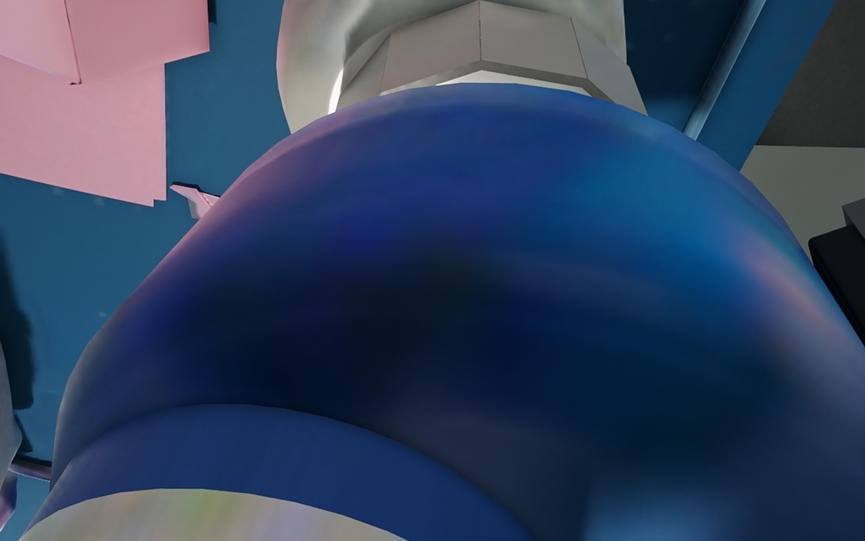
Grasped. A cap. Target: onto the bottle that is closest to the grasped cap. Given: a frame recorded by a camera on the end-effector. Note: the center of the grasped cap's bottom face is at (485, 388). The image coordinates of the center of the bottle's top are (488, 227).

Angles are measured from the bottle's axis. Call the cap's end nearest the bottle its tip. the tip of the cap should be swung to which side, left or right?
left
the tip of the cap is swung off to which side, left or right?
right
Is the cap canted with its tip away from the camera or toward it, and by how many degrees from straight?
Tip away from the camera, 9°
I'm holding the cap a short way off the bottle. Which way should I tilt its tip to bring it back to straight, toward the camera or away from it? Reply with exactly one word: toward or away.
toward
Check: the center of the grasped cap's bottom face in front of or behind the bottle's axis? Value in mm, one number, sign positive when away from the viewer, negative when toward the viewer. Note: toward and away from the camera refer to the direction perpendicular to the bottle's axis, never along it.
-13.3
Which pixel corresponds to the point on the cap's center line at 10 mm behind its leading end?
(475, 470)
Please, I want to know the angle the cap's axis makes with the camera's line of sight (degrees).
43
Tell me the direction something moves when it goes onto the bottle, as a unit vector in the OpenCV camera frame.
[0.04, -0.67, 0.74]
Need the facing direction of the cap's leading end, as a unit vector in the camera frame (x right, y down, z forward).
[0.14, -0.55, 0.82]
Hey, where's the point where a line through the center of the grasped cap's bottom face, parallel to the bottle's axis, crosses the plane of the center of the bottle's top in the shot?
(480, 152)
